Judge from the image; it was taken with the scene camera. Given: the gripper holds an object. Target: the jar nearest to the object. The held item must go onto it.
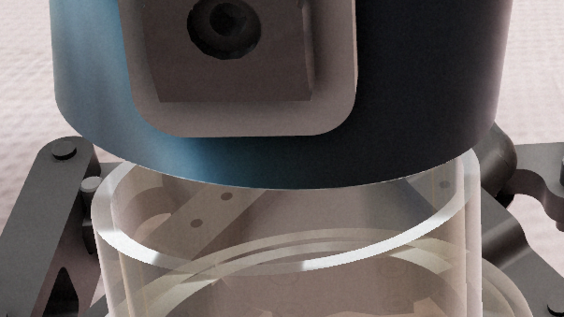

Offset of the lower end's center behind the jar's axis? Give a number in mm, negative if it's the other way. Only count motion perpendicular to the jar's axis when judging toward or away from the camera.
0
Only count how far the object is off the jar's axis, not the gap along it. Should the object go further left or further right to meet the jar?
left
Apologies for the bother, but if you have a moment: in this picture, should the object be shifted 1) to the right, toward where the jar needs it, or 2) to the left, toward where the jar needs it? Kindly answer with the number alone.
2
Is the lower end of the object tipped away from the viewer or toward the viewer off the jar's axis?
Away
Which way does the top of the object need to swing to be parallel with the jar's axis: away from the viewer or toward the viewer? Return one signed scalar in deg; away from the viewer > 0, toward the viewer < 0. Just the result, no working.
5
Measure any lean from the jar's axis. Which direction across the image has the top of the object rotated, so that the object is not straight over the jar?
Right
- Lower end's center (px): (291, 85)
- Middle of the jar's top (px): (295, 175)
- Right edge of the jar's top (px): (477, 154)
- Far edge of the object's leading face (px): (285, 12)
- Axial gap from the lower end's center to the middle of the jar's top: 15 mm
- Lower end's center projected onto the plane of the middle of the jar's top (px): (300, 176)
